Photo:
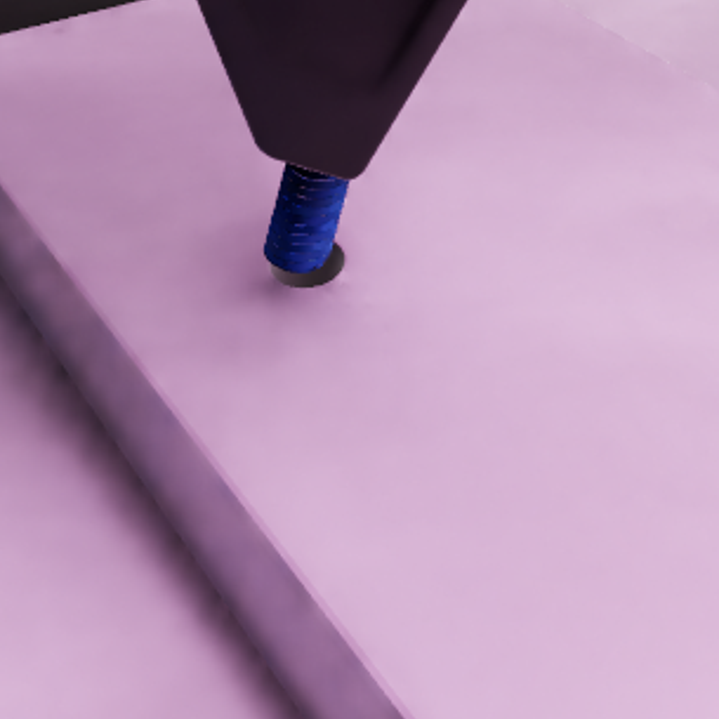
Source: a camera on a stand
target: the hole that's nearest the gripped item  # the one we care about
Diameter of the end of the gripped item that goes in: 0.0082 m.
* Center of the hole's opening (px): (308, 259)
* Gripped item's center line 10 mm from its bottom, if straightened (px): (304, 184)
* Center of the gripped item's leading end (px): (296, 252)
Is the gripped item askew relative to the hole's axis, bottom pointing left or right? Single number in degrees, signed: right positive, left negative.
-8
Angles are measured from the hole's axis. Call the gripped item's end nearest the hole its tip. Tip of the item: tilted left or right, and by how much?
Left by 8°
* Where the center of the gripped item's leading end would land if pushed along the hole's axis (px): (294, 275)
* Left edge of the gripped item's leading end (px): (262, 249)
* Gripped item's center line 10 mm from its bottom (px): (315, 184)
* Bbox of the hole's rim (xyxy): [271, 235, 344, 285]
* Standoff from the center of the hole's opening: 3.4 mm
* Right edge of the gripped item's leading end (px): (329, 255)
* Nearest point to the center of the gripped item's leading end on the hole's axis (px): (310, 237)
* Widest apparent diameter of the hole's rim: 73 px
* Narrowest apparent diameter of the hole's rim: 50 px
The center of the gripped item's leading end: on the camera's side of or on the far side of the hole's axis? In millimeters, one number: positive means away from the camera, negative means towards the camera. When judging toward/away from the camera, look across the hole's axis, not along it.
-2.7
